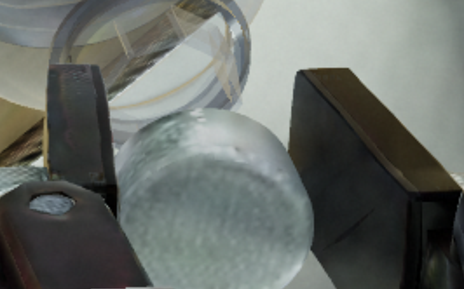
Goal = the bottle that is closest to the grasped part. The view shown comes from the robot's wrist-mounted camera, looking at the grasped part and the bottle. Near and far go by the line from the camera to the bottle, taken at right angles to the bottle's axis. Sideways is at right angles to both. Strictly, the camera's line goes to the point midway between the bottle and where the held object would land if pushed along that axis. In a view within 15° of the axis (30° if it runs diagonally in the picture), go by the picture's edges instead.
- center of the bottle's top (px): (167, 100)
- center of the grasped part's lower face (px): (199, 190)
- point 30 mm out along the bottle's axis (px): (238, 255)
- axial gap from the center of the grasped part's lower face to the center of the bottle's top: 8 mm
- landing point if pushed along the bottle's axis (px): (181, 151)
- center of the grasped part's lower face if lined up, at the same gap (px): (184, 138)
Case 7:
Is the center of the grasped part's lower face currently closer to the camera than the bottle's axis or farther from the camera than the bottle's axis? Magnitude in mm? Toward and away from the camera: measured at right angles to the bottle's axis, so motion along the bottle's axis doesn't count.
farther, 9 mm
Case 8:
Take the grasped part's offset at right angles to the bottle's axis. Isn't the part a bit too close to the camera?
No
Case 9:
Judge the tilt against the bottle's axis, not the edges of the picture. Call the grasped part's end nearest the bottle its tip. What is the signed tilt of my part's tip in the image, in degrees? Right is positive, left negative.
4°
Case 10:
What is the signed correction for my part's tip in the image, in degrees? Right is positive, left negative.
-4°
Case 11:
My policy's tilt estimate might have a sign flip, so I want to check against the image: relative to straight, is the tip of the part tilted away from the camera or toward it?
The tip is tilted away from the camera.
